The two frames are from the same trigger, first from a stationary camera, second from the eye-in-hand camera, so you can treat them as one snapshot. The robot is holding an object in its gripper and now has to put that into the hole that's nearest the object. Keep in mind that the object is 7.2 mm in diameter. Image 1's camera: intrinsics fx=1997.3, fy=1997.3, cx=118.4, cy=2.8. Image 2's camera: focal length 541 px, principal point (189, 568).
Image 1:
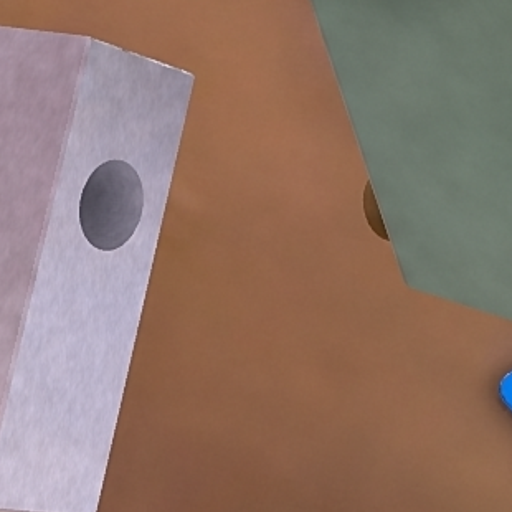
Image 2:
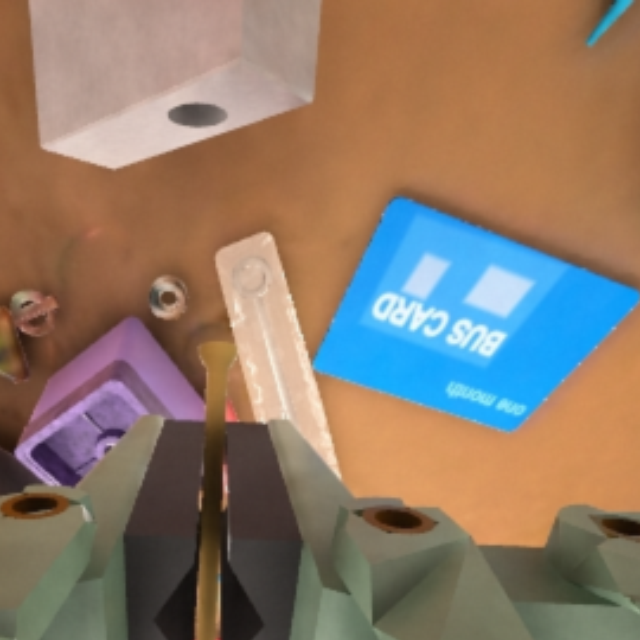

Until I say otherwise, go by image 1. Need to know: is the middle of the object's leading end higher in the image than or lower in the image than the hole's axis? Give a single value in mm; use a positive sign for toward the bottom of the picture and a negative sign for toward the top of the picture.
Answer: -5

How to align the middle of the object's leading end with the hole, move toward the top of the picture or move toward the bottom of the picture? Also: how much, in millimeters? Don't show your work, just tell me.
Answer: down, 5 mm

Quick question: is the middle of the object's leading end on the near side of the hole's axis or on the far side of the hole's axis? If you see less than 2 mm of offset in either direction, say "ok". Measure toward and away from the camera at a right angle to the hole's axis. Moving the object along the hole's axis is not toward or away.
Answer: ok

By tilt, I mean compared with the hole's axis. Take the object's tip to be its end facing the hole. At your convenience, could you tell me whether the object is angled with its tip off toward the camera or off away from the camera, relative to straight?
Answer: Away

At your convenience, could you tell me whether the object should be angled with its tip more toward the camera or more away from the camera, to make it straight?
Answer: Toward

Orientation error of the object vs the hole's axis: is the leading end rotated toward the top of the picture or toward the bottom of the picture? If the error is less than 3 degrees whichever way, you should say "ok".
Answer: down

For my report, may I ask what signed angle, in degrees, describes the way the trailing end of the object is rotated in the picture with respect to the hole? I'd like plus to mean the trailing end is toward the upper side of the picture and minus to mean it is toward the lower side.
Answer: +11°
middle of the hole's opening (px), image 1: (111, 205)
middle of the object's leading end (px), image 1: (390, 203)
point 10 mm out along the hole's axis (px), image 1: (180, 218)
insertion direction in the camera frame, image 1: [-0.72, -0.07, 0.69]
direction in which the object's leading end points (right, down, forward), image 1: [-0.59, 0.15, 0.79]
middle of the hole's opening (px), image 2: (197, 115)
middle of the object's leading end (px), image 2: (218, 347)
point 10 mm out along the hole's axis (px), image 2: (196, 188)
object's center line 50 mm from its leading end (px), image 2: (207, 616)
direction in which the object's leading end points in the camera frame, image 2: [0.04, -0.99, -0.11]
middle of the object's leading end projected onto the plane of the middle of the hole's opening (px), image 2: (225, 108)
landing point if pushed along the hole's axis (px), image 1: (127, 158)

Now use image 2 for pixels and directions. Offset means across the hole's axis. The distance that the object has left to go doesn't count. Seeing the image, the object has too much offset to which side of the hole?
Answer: The right

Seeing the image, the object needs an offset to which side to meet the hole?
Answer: The left

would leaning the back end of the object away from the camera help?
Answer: yes

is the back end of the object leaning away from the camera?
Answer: no
